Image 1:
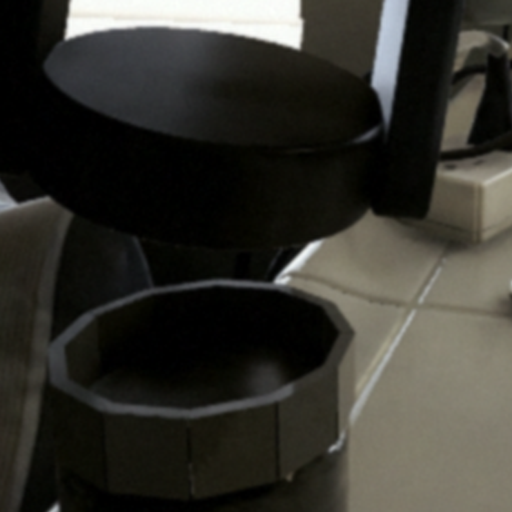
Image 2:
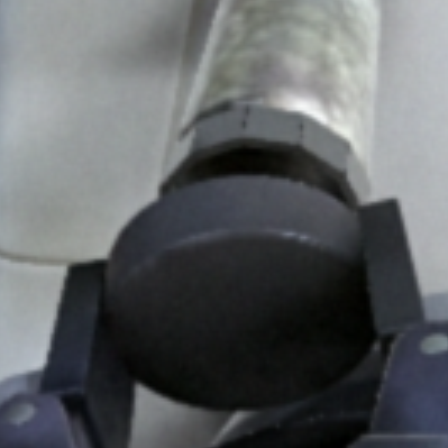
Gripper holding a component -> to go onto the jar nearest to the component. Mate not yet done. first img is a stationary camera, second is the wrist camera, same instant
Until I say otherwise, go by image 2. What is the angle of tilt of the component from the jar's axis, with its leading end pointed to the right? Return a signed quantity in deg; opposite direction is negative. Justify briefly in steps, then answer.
Leading end at (240, 273)
10 mm back along its center line: (244, 317)
If it were straight, that would be at (232, 314)
The difference has a component of 12.4 px to the right
At about 6.17 px/mm, that's 12.4 / 6.17 = 2.0 mm
Its tail end leans asin(2.0 / 10) = 12° that way, so its leading end points to the left
Answer: -12
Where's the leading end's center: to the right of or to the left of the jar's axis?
Left
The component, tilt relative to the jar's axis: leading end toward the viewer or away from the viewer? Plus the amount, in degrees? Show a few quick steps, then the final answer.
If it were straight, the component would be seen about 44° from end-on
It's seen about 47° from end-on
Its tail end leans 47 - 44 = 3° away from the viewer, so its leading end points toward the viewer
Answer: Toward, 3°
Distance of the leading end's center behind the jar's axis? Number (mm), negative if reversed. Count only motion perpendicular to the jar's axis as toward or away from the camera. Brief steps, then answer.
Image 2: leading end at (240, 273), jar at (260, 223)
Image 1: leading end at (207, 169), jar at (204, 337)
Let g be the gap along the axis, d the offset away from image 2's camera, and s the offset to the right in image 2
s ≈ -1.7 mm
In image 2 it looks 9.0 mm out along the axis: 0.66 g + 0.75 d = 9.0
In image 1 it looks 22.0 mm out along the axis: 0.89 g - 0.41 d - 0.19 s = 22.0
Solving: g = 21.3 mm, d = -6.7 mm
Answer: -6.7
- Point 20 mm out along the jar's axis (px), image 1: (198, 195)
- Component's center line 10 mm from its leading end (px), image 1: (218, 100)
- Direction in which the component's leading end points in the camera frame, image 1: [-0.22, 0.93, 0.30]
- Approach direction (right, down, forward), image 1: [-0.03, 0.97, 0.24]
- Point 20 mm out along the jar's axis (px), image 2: (246, 297)
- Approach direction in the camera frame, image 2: [0.14, -0.46, 0.88]
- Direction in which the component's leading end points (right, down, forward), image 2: [-0.06, -0.52, 0.85]
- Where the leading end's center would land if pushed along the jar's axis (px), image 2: (256, 195)
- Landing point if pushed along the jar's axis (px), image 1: (213, 314)
